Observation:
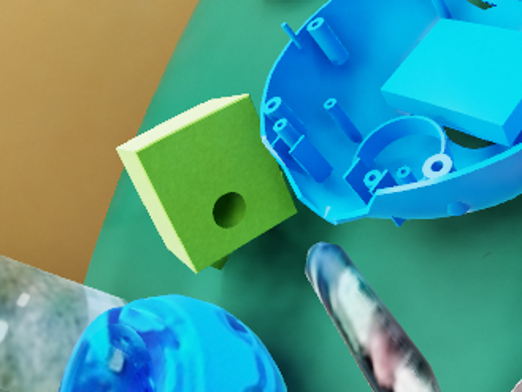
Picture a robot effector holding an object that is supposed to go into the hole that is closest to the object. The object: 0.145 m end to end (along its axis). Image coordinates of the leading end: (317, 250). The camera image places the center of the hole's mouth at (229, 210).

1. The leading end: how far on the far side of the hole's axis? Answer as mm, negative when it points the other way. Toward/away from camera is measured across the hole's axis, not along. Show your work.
Leading end at (317, 250), hole at (229, 210)
Gap along the axis ≈ 74.4 mm
Pushed straight in, it lands at (223, 210)
Its miss has a component of 5.4 px toward the camera
Scale that way ≈ 2.27 px/mm
Offset = 5.4 / 2.27 = 2.4 mm
Answer: -2.4

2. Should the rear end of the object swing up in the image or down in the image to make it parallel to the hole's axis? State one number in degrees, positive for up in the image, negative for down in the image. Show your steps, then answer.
Leading end at (317, 250)
30 mm back along its center line: (363, 320)
If it were straight, that would be at (383, 279)
The difference has a component of 46.1 px down in the image
At about 4.34 px/mm, that's 46.1 / 4.34 = 10.6 mm
Its rear end leans asin(10.6 / 30) = 21° that way, so its leading end points up in the image
Answer: 21

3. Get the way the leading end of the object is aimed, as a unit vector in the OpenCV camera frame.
[-0.38, -0.58, 0.72]

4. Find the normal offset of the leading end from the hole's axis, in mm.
2.5 mm
